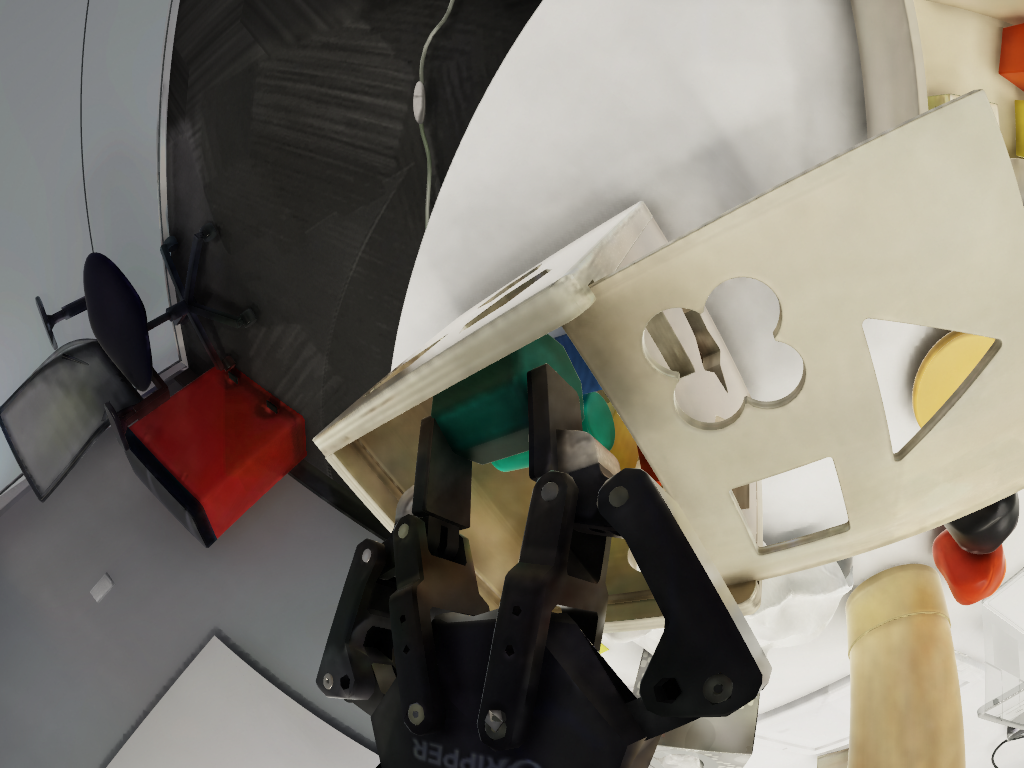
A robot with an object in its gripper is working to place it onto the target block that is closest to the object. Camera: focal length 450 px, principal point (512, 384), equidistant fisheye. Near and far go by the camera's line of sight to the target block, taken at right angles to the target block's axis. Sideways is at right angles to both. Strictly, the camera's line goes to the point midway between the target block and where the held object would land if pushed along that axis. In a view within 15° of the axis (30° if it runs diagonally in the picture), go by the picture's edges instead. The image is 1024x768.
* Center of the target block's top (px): (561, 369)
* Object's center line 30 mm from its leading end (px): (492, 410)
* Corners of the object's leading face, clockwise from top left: (483, 377), (561, 341), (584, 386), (504, 417)
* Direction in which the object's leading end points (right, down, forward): [0.48, -0.32, 0.82]
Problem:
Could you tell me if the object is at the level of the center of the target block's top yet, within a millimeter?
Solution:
No
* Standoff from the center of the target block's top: 23 mm
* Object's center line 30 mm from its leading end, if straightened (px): (500, 424)
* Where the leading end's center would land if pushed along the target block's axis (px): (550, 355)
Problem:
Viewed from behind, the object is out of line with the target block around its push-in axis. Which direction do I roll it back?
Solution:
Clockwise
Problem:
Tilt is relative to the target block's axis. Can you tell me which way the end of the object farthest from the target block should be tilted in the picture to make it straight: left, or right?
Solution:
Right
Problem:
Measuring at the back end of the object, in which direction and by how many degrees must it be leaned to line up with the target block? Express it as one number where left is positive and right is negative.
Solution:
-10°
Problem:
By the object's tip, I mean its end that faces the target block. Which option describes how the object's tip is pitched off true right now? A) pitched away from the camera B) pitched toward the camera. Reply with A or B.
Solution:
A
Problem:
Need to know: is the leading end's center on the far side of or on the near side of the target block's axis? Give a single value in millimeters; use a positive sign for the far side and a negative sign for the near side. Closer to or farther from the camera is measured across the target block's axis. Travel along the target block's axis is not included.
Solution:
-2
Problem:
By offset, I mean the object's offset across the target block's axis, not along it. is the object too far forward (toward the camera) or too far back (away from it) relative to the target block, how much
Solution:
too far forward, 2 mm
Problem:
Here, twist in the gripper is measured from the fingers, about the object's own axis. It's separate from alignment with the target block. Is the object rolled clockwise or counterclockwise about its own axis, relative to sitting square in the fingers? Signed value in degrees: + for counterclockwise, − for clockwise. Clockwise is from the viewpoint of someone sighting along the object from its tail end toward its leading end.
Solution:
1
